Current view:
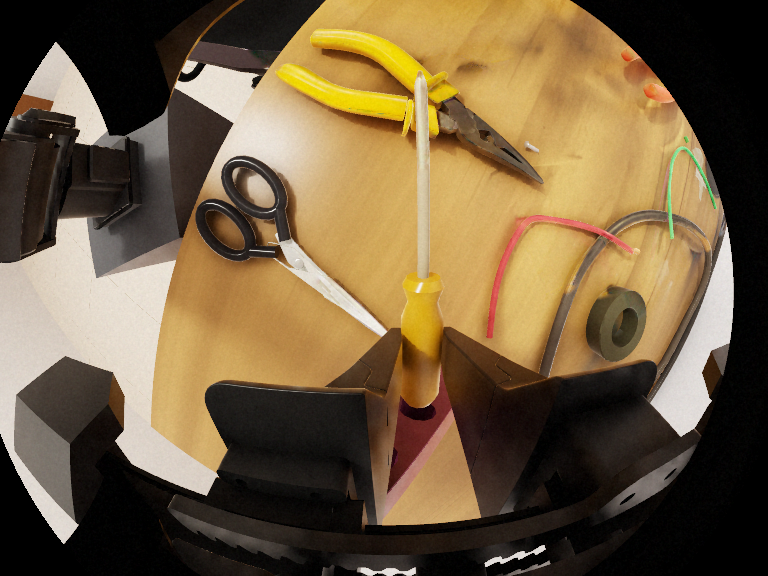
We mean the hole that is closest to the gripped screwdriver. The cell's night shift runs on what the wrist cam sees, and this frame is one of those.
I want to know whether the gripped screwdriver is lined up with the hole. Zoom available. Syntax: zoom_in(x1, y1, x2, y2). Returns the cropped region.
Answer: zoom_in(350, 250, 550, 450)
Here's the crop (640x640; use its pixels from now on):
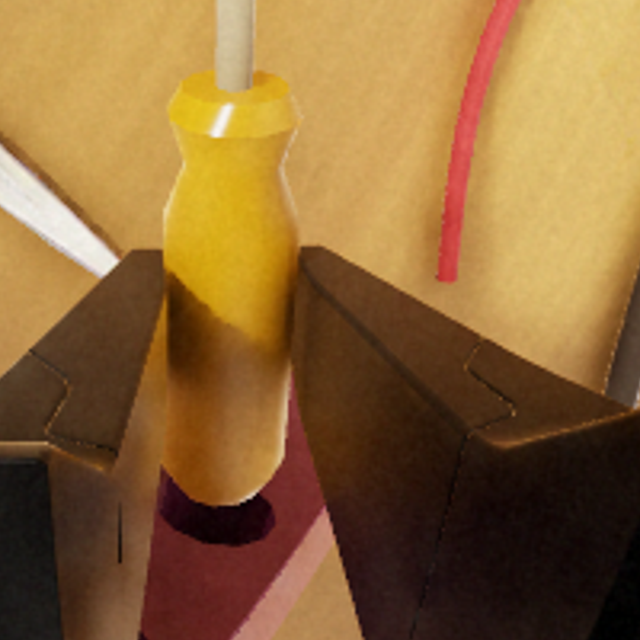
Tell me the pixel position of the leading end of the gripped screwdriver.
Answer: (219, 481)
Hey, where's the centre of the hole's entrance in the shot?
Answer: (215, 507)
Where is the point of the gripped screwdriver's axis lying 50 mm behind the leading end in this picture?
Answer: (233, 153)
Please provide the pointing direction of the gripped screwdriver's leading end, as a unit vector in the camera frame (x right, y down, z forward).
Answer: [0.03, 0.93, 0.37]
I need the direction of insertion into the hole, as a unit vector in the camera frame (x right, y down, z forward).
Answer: [-0.17, 0.96, 0.20]
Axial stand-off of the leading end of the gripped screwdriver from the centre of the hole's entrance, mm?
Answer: 10.3 mm
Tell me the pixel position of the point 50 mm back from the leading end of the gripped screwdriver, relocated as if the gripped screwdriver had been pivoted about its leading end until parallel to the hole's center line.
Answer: (305, 136)
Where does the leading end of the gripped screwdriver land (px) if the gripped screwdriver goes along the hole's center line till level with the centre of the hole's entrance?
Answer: (203, 537)
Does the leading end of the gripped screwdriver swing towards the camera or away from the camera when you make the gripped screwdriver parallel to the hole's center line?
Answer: Towards
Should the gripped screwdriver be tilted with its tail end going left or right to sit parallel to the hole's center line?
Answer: Right
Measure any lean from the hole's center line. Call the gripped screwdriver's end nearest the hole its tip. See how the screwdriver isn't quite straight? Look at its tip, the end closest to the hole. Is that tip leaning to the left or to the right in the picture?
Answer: Right
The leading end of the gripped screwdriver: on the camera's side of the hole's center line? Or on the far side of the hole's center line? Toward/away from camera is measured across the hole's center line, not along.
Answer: Camera's side
